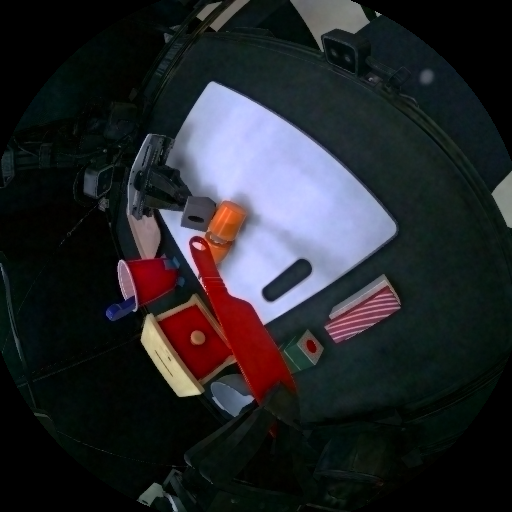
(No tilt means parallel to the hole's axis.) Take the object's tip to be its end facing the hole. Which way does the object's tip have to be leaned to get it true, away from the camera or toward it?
Away

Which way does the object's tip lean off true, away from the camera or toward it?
Toward

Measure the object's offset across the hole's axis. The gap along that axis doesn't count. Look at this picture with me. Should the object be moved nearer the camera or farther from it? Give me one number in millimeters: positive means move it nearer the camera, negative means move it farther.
-3 mm

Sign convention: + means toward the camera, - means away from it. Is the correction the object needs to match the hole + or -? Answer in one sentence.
The correction is -.

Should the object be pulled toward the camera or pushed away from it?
pushed

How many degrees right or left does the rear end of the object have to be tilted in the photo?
14.1° left.

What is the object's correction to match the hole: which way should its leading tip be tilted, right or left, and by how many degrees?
Right, 14.1 degrees

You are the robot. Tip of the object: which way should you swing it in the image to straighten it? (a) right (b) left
a
